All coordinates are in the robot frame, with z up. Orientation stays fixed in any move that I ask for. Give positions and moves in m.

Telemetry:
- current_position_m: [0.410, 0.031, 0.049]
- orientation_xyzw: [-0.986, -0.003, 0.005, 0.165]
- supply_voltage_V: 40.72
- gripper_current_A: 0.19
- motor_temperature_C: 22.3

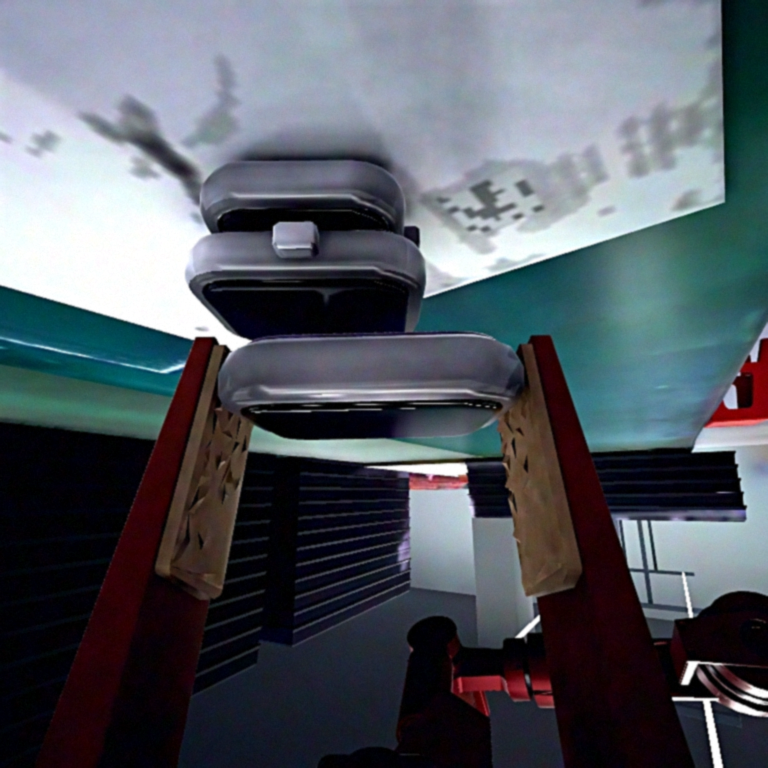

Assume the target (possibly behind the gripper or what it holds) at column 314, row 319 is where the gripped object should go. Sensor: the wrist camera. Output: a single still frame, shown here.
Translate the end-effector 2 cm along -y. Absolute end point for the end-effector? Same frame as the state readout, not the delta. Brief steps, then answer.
Now at [0.410, 0.031, 0.049]
Move by [0.000, -0.020, 0.000]
x: 0.410 + 0.000 = 0.410
y: 0.031 - 0.020 = 0.011
z: 0.049 + 0.000 = 0.049
Answer: [0.410, 0.011, 0.049]
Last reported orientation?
[-0.986, -0.003, 0.005, 0.165]
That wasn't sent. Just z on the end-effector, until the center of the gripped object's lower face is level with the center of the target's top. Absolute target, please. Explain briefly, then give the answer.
Now at [0.410, 0.031, 0.049]
Move by [0.000, 0.000, -0.014]
x: 0.410 + 0.000 = 0.410
y: 0.031 + 0.000 = 0.031
z: 0.049 - 0.014 = 0.035
Answer: [0.410, 0.031, 0.035]
